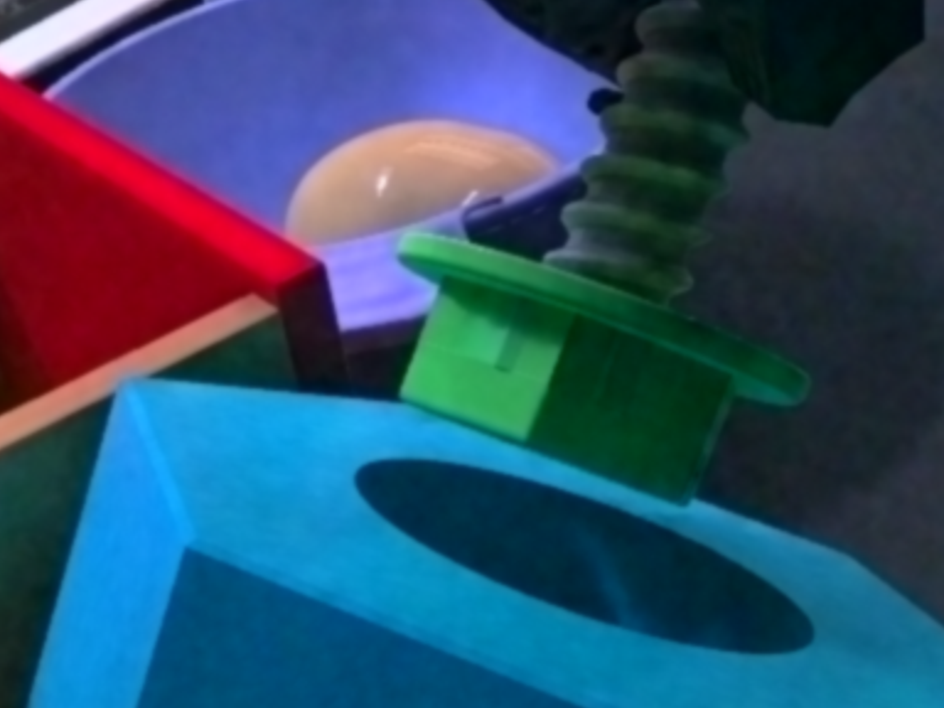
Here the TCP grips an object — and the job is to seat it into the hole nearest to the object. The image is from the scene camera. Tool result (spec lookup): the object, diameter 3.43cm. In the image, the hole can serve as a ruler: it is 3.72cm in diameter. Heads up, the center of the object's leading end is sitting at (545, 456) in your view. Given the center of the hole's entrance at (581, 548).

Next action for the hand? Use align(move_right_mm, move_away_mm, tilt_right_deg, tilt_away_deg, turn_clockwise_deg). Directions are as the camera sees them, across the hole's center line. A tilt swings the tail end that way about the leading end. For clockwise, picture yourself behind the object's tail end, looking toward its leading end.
align(5.2, -6.4, -1, -12, 0)

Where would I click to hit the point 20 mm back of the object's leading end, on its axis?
(637, 222)

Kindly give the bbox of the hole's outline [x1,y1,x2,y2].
[354, 459, 814, 654]

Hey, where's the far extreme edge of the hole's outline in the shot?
(595, 500)

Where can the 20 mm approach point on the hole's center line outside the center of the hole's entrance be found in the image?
(672, 305)

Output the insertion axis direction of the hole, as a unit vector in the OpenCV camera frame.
[-0.28, 0.91, 0.30]

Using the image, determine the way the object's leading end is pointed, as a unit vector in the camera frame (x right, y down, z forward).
[-0.35, 0.93, 0.11]

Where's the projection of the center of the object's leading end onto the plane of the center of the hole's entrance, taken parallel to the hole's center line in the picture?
(525, 509)

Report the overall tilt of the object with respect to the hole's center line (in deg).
12
